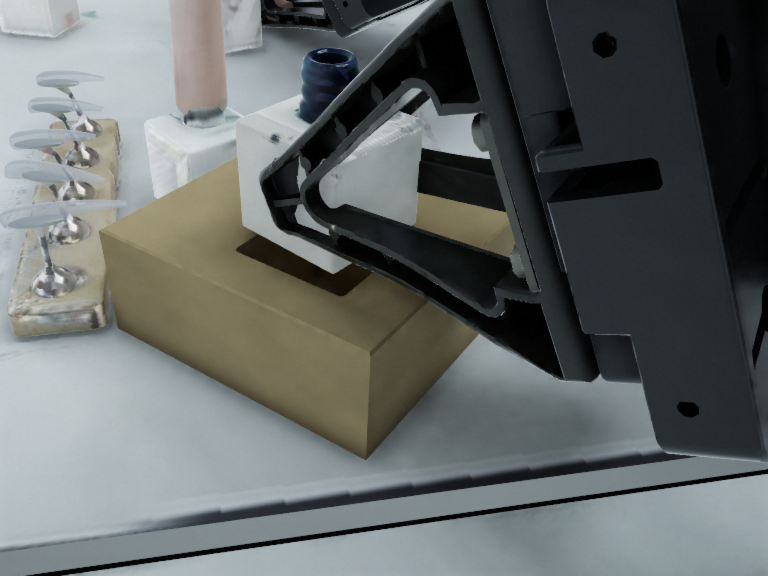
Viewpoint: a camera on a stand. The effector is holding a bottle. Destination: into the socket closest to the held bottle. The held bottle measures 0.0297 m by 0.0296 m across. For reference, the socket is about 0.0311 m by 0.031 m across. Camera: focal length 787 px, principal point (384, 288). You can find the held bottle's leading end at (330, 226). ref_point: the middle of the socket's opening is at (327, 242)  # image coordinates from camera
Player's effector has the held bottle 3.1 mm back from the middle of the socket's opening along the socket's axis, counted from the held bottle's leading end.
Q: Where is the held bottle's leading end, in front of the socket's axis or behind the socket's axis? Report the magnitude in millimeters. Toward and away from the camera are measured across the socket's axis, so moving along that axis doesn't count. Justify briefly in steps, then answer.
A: Lower end at (330, 226), socket at (327, 242)
Gap along the axis ≈ 3.1 mm
Pushed straight in, it lands at (330, 237)
Its miss has a component of 5.5 px away from the viewer
Scale that way ≈ 2.27 px/mm
Offset = 5.5 / 2.27 = 2.4 mm
Answer: 2.4 mm behind
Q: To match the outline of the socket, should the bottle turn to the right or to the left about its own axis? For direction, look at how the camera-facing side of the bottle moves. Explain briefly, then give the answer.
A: Across its lower end, its midline runs from (286, 204) to (377, 250)
Matched to the socket, that would run from (281, 207) to (382, 247)
So it's rolled about 7° to the left
Answer: right
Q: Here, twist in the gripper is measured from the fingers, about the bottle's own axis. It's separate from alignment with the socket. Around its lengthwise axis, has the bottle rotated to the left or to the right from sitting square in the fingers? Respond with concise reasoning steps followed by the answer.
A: Across its lower end, its midline runs from (286, 204) to (377, 250)
Square in the fingers, that would run from (280, 207) to (382, 246)
So it's rolled about 7° to the left
Answer: left
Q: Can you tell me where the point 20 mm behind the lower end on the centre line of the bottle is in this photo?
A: (330, 149)
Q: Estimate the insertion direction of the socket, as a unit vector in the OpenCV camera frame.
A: [-0.04, 0.81, 0.59]
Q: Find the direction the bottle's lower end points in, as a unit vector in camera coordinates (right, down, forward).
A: [-0.04, 0.80, 0.59]
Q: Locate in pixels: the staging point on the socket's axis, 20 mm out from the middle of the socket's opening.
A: (327, 166)
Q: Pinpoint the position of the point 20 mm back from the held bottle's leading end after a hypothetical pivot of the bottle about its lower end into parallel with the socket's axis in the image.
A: (330, 149)
